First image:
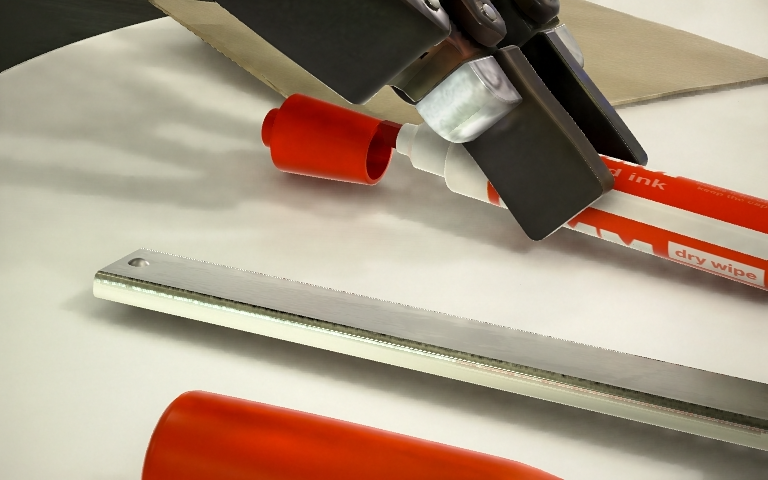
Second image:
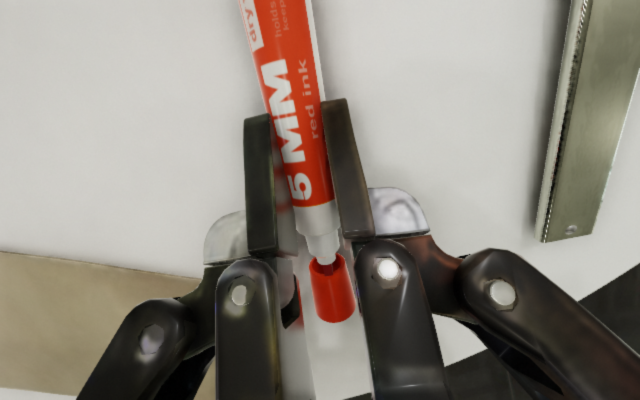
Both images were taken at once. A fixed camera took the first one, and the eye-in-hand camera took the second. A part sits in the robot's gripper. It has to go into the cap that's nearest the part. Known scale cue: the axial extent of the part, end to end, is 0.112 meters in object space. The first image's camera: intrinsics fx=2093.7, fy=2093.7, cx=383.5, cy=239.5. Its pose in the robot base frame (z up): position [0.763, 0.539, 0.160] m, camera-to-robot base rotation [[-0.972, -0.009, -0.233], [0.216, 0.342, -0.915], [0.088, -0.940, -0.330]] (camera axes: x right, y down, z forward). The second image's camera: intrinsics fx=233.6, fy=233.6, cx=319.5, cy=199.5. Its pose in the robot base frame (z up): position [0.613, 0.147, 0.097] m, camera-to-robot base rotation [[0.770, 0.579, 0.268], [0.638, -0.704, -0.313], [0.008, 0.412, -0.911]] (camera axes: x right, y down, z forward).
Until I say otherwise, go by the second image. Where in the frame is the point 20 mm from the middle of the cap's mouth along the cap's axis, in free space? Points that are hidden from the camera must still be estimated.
(317, 220)
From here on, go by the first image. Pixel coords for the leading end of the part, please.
(381, 127)
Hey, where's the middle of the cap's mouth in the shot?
(378, 153)
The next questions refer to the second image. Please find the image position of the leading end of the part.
(329, 273)
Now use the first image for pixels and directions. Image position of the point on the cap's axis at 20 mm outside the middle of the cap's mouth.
(458, 172)
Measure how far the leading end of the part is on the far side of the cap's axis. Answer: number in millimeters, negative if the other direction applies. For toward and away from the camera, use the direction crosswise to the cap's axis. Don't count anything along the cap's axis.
-2.7
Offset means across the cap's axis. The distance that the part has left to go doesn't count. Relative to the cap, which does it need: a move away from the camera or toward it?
away
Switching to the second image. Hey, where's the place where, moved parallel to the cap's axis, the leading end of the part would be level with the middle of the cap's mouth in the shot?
(329, 273)
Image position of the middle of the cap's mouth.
(326, 263)
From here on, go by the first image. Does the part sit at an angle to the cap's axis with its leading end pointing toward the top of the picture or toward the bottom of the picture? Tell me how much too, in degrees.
3.0° up
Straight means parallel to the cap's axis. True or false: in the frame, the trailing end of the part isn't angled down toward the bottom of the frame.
False
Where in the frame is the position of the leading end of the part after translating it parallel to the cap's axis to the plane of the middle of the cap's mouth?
(379, 127)
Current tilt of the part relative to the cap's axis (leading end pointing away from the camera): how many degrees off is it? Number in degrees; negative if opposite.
-0.9
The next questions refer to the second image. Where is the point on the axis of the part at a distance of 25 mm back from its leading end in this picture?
(317, 213)
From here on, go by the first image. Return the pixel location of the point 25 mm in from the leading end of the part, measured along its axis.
(481, 156)
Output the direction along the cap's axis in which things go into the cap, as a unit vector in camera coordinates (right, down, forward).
[-0.88, -0.23, 0.41]
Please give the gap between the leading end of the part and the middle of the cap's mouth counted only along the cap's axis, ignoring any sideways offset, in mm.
0.4
